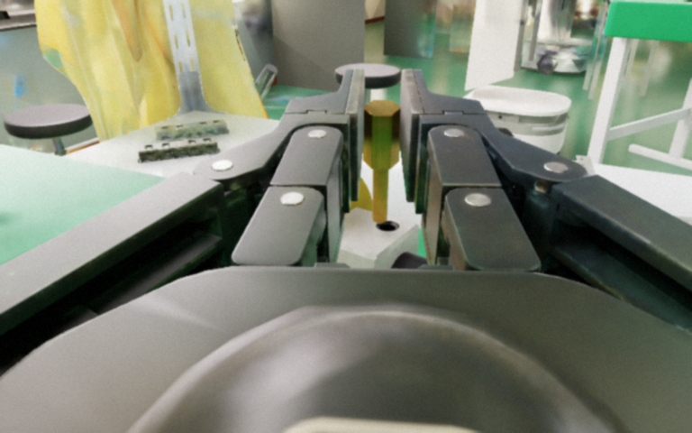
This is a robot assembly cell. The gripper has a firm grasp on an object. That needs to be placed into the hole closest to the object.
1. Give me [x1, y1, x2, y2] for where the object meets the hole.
[290, 120, 440, 270]
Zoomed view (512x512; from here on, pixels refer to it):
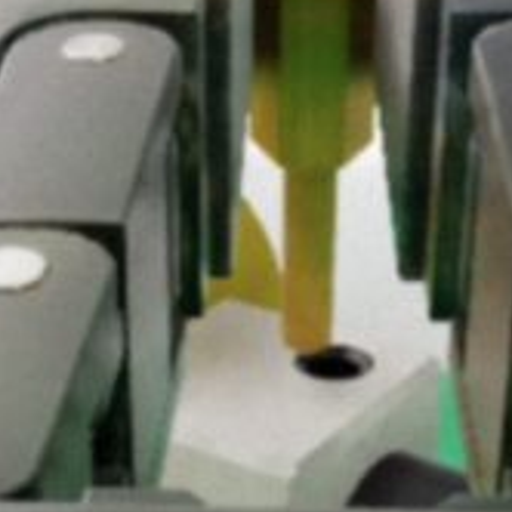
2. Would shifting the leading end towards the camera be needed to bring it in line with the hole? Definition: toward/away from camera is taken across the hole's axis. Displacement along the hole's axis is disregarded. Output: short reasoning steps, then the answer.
Leading end at (306, 343), hole at (333, 362)
Gap along the axis ≈ 3.4 mm
Pushed straight in, it lands at (305, 374)
Its miss has a component of 12.5 px towards the camera
Scale that way ≈ 4.63 px/mm
Offset = 12.5 / 4.63 = 2.7 mm
=> no
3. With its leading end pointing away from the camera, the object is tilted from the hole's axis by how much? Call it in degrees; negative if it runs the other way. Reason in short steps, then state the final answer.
If it were straight, the object would be seen about 63° from end-on
It's seen about 53° from end-on
Its tail end leans 63 - 53 = 10° towards the camera, so its leading end points away from the camera
=> 10
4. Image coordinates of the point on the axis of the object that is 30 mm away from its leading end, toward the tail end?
(313, 72)
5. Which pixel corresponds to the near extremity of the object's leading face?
(305, 359)
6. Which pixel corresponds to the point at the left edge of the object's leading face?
(280, 342)
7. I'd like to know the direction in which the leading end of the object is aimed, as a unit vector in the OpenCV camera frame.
[0.02, 0.80, 0.60]
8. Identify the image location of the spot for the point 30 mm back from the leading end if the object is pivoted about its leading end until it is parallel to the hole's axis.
(311, 46)
